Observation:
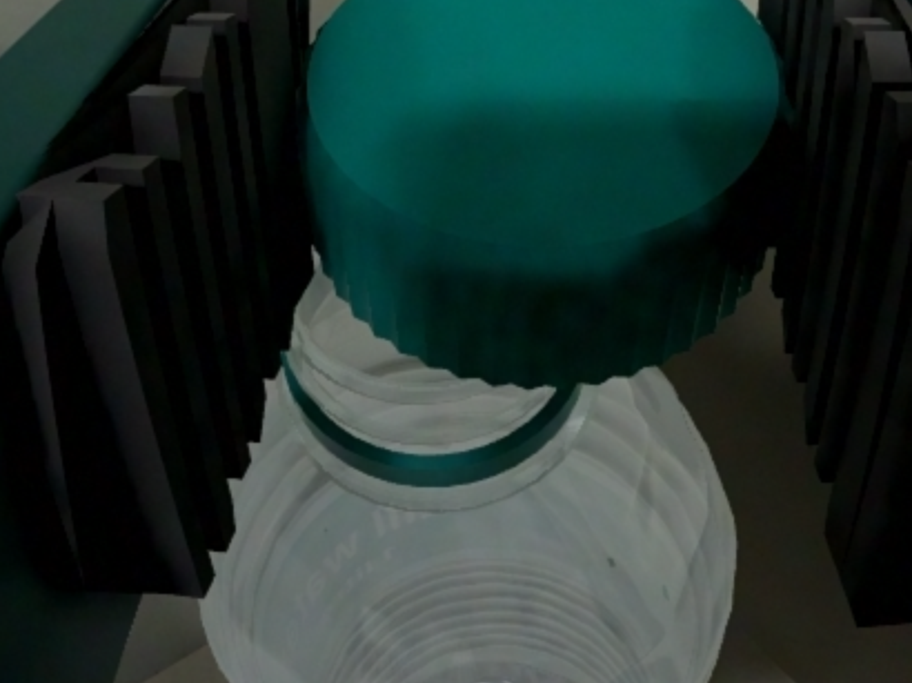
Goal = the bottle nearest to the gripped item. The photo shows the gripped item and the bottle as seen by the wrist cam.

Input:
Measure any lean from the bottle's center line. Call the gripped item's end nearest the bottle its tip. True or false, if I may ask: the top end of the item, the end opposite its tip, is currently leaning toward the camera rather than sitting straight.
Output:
False

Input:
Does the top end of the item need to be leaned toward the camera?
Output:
Yes

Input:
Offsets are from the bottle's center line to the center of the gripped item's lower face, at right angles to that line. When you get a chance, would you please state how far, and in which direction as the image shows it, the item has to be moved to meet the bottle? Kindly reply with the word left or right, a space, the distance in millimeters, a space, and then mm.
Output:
left 9 mm

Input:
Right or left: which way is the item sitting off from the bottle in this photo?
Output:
right

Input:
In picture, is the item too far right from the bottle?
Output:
Yes

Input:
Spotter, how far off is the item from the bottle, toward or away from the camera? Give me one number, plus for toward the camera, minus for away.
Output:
+11 mm

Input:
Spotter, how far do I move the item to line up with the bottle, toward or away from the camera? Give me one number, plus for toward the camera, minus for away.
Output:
-11 mm

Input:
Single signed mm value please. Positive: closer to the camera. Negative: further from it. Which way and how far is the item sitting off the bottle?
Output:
11
